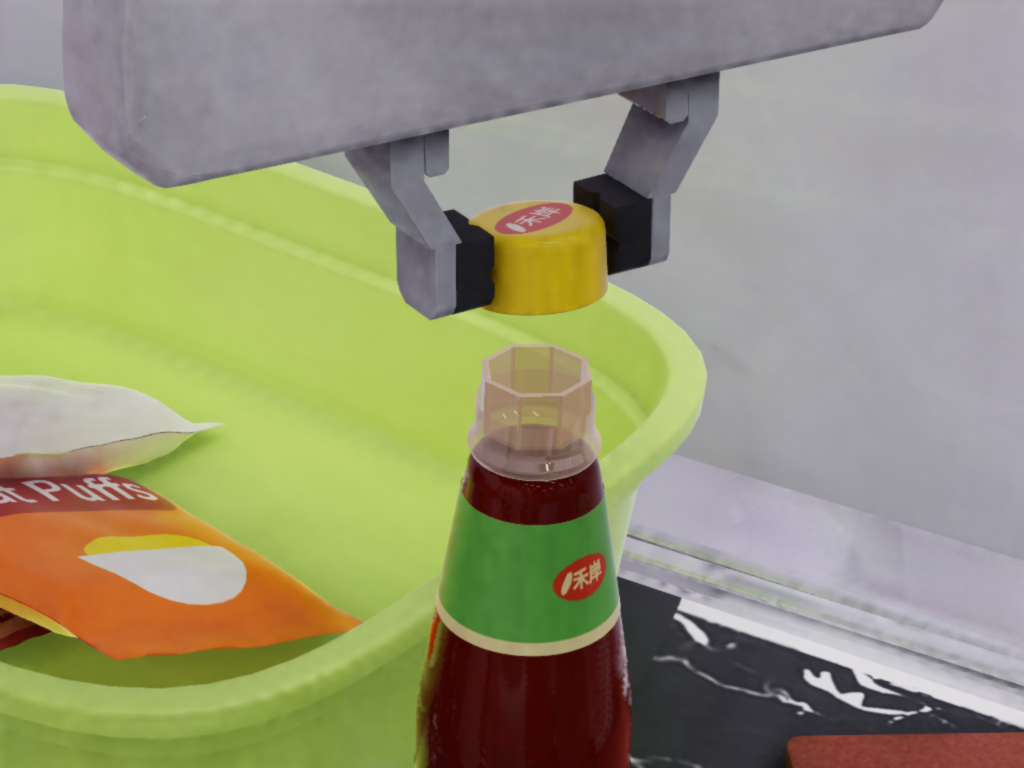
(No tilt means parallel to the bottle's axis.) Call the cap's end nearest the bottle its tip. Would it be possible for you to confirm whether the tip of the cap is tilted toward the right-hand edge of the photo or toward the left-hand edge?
It is tilted toward the right-hand edge.
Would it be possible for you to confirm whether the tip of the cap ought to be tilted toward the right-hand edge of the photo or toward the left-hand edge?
It ought to be tilted toward the left-hand edge.
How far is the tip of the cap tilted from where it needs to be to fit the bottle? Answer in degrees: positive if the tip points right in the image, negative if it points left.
+4.8°
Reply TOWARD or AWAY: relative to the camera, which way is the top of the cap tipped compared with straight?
AWAY
